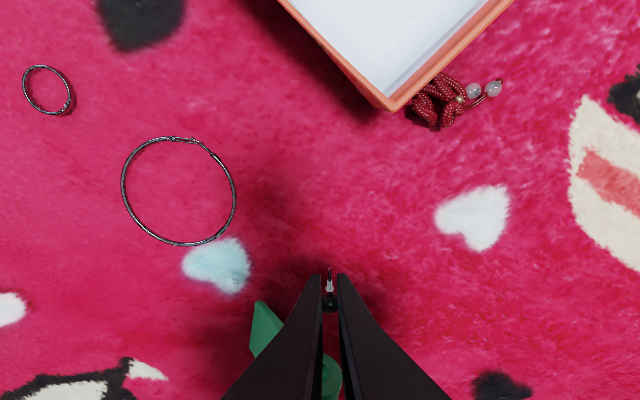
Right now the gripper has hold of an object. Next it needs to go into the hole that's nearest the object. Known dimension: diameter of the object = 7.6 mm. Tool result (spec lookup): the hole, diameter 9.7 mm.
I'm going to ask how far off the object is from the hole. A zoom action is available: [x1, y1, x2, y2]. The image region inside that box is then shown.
[220, 210, 410, 400]
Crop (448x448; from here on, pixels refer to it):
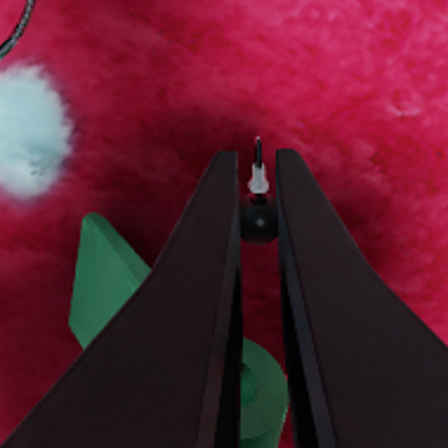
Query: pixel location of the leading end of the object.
(258, 238)
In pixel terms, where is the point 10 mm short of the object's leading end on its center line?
(258, 183)
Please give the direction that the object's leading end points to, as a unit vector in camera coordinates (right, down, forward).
[0.01, 0.93, 0.36]
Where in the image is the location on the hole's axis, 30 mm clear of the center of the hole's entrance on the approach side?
(264, 229)
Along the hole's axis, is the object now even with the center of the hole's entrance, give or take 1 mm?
No
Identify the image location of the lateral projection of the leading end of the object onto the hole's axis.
(261, 240)
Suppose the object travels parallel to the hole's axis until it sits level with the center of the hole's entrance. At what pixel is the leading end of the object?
(226, 380)
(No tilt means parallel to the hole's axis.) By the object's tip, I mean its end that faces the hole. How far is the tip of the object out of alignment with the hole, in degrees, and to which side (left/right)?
10 degrees, right
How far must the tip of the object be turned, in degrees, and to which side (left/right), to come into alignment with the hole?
10 degrees, left
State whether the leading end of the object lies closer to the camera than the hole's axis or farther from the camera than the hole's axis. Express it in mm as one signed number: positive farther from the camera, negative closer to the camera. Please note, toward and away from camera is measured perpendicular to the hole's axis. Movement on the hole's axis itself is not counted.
0
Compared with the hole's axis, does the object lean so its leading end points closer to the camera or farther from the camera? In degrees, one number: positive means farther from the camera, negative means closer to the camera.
5
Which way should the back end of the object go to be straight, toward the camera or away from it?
Away from the camera, by 5°.
